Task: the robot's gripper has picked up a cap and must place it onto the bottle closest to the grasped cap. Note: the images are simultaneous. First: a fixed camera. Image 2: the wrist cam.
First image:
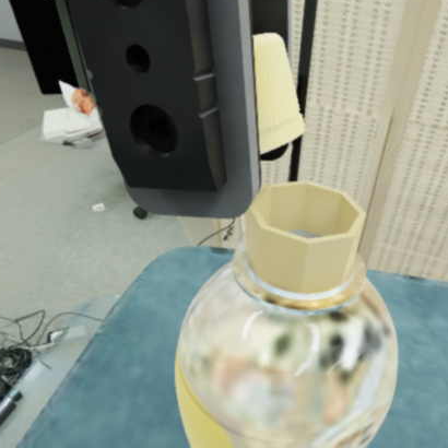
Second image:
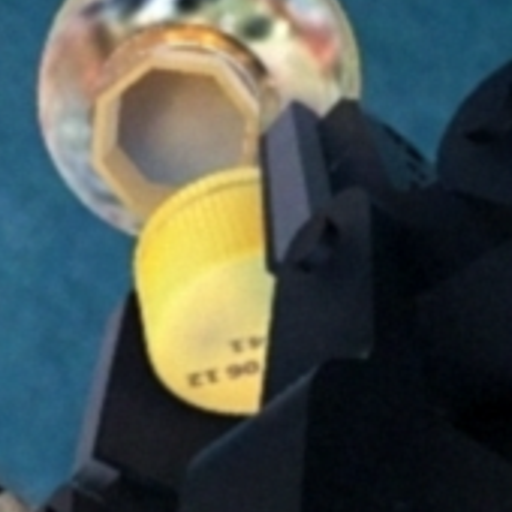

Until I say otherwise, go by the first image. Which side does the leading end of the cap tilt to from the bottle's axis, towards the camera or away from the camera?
Towards
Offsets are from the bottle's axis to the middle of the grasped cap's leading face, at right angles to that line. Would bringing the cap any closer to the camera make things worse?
No
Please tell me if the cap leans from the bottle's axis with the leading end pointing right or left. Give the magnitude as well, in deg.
20° right
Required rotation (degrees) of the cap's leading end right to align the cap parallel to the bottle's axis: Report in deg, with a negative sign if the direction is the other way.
-20
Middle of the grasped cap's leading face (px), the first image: [234, 149]
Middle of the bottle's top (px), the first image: [307, 208]
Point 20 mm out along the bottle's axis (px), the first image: [321, 105]
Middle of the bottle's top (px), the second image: [173, 141]
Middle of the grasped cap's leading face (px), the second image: [243, 258]
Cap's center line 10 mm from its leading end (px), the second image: [257, 306]
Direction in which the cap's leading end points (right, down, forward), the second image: [-0.22, -0.65, 0.73]
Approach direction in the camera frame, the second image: [-0.01, -0.38, 0.93]
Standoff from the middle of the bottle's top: 8 mm
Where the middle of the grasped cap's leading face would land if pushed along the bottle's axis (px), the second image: [244, 239]
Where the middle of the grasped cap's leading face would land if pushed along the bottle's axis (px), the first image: [234, 183]
